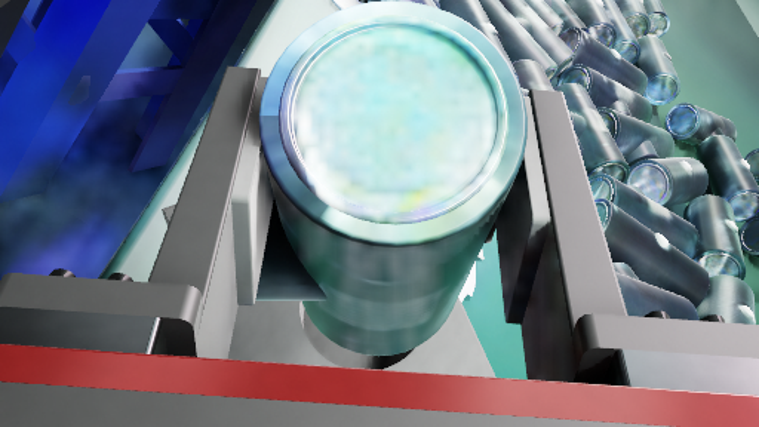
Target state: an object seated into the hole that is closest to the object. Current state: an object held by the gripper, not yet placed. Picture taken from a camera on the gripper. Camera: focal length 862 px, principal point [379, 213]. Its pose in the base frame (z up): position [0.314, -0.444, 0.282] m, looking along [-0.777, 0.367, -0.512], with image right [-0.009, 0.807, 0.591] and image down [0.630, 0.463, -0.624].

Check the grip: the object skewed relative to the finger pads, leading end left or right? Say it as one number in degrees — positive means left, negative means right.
-1

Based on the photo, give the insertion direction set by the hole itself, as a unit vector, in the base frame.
[-0.52, 0.47, -0.71]

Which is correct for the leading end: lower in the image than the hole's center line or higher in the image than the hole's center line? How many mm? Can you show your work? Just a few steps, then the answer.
Leading end at [378, 276], hole at [364, 306]
Gap along the axis ≈ 70.6 mm
Pushed straight in, it lands at [371, 326]
Its miss has a component of 19.8 px toward the bottom of the picture
Scale that way ≈ 2.63 px/mm
Offset = 19.8 / 2.63 = 7.5 mm
=> Lower, 7.5 mm

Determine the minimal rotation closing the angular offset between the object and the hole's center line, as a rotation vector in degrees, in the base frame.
[-1, 0, 0]

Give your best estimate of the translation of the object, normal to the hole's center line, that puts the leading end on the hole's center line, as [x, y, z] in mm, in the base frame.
[-6.3, -4.5, 1.7]

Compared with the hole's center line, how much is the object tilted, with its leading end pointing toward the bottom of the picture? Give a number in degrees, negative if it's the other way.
0

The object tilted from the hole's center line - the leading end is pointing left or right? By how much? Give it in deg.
Right, 1°

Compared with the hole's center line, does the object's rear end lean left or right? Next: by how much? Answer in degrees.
Left, 1°

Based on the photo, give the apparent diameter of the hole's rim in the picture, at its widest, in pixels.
130 px

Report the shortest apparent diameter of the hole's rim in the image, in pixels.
126 px

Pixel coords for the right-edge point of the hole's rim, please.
[429, 307]

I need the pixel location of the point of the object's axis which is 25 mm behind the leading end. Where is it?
[380, 252]

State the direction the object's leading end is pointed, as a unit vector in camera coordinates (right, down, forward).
[-0.03, 0.33, 0.94]

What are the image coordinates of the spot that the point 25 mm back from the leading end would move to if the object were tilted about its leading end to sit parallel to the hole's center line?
[382, 252]
